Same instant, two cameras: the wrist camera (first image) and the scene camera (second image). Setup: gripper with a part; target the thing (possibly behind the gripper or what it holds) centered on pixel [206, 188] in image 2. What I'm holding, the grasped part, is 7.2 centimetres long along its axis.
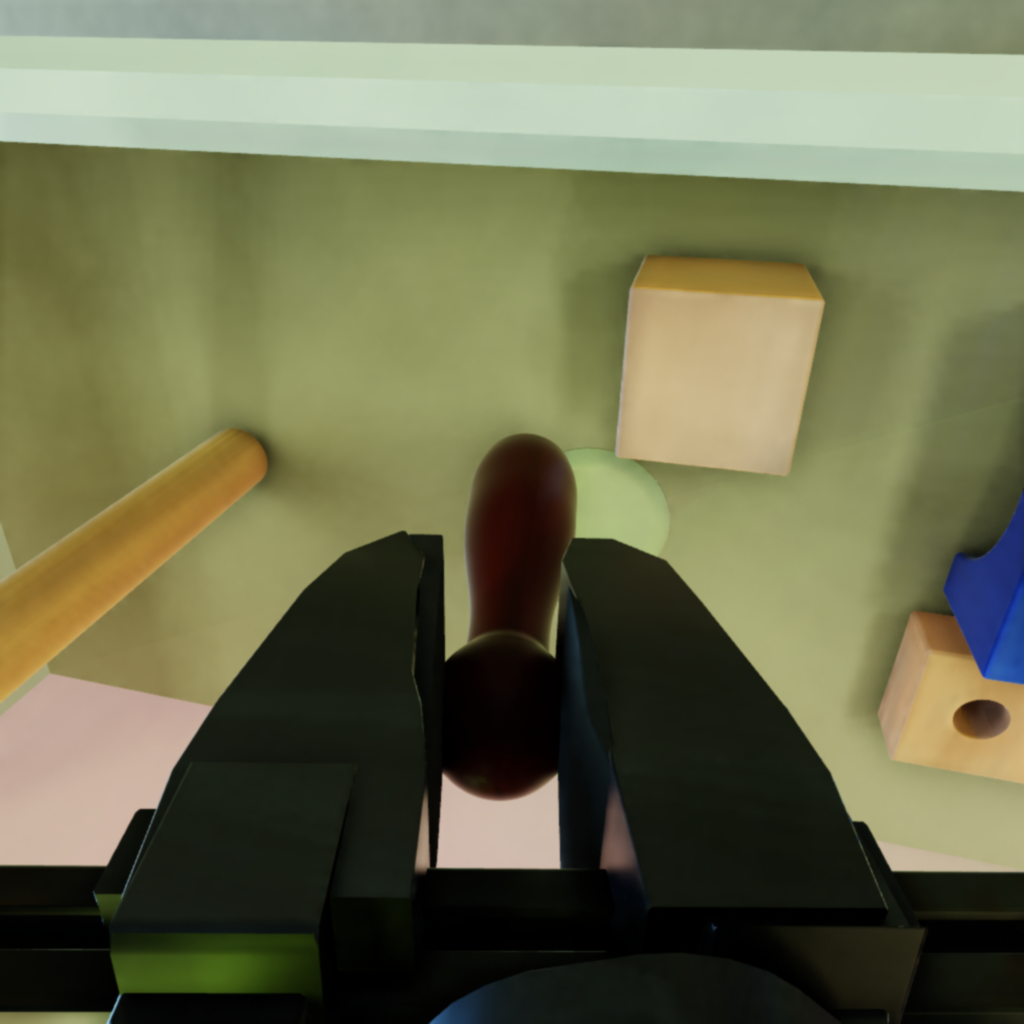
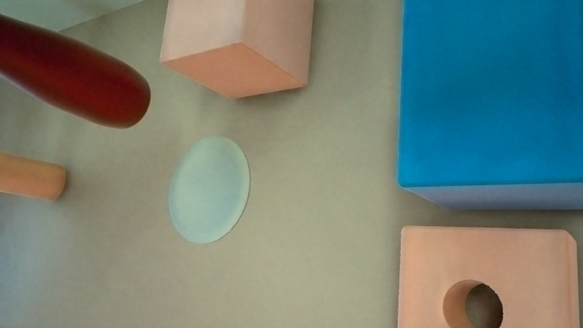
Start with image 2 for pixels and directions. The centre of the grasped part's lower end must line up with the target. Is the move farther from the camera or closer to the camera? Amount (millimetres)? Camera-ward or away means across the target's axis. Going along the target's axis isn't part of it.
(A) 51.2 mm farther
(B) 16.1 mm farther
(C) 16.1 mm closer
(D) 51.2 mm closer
C
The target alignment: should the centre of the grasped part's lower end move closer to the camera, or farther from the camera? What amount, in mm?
16.1 mm closer
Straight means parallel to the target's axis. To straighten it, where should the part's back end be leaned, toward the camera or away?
It should be leaned away from the camera.
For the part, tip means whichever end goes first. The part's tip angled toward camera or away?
away
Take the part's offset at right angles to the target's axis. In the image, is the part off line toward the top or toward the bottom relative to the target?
Toward the top
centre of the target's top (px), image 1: [592, 518]
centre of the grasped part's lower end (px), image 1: [525, 473]
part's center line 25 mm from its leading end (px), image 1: [518, 544]
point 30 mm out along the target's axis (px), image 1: [570, 591]
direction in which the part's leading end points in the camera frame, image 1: [0.06, -0.49, 0.87]
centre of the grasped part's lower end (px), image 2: [129, 101]
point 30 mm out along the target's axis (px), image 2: [126, 167]
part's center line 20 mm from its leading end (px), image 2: [73, 76]
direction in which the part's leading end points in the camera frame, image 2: [0.41, 0.21, 0.89]
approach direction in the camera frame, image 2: [0.56, 0.22, 0.80]
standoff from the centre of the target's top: 25.0 mm
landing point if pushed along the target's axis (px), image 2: [191, 126]
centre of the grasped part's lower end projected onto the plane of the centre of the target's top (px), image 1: [550, 425]
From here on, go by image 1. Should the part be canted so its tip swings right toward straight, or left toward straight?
Right
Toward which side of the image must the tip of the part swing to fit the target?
Right
